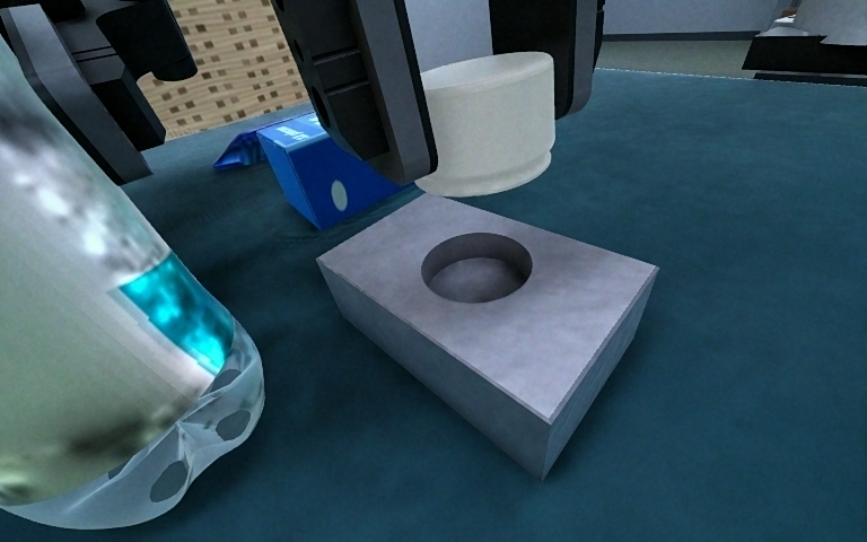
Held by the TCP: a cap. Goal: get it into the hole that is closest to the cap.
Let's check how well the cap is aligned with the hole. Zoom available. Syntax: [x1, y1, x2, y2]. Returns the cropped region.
[360, 0, 770, 410]
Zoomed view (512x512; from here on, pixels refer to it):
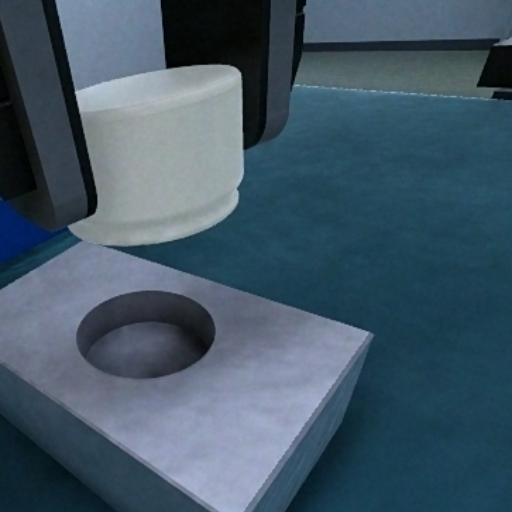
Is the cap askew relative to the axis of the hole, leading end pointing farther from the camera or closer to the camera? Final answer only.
Closer
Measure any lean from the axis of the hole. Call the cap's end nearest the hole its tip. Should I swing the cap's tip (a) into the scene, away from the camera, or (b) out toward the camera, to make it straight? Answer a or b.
a
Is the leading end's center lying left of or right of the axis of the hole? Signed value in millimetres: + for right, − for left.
3.0
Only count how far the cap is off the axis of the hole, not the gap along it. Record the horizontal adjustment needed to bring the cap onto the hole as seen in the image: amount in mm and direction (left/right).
3.0 mm left
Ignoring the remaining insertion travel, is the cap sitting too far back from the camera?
No.
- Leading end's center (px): (149,207)
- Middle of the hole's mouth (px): (143,329)
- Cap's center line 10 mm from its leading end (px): (143,148)
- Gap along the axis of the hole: 33.1 mm
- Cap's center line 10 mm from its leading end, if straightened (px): (145,148)
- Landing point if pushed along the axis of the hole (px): (158,346)
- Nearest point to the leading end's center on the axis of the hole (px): (132,195)
